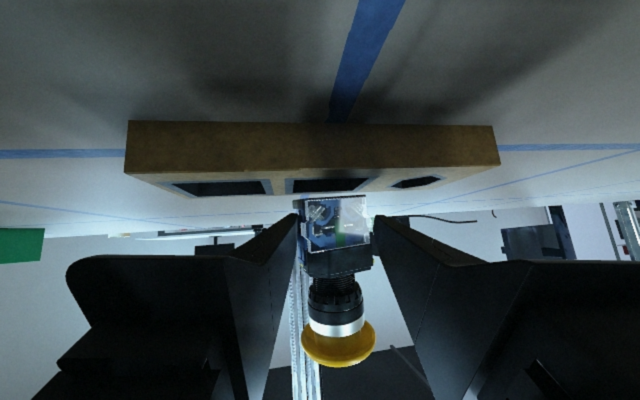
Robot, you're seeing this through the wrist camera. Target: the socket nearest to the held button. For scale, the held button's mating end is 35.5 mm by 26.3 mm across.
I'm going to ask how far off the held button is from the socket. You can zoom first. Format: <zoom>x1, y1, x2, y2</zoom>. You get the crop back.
<zoom>220, 120, 500, 400</zoom>
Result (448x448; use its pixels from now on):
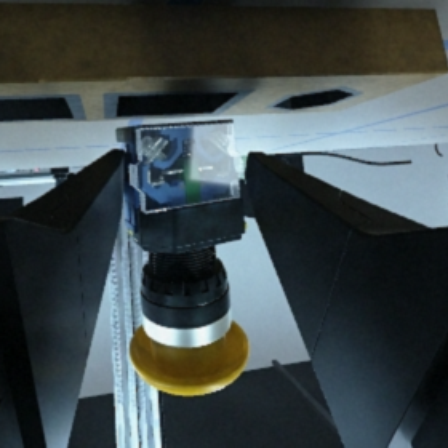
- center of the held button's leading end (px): (171, 123)
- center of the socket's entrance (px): (172, 105)
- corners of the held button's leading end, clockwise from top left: (113, 128), (134, 125), (237, 118), (198, 122)
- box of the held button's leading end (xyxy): [113, 118, 237, 128]
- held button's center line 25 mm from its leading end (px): (177, 199)
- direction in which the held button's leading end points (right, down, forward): [-0.07, -1.00, 0.01]
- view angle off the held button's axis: 89.1°
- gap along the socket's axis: 6 mm
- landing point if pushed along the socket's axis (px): (170, 106)

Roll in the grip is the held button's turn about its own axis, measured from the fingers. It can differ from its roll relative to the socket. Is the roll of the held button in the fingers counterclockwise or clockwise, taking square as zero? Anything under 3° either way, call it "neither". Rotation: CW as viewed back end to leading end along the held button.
clockwise

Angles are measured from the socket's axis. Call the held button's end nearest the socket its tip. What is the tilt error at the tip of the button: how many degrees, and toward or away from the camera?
9.8° toward the camera

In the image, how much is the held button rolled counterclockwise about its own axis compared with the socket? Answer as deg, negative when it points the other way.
-11.4

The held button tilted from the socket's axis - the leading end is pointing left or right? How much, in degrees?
right, 0.7°

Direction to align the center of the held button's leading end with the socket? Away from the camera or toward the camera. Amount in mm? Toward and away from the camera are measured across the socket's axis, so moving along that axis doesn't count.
Hard to tell from this view: somewhere between 3 mm toward and 6 mm away. I'd look again from closer, or from another side.
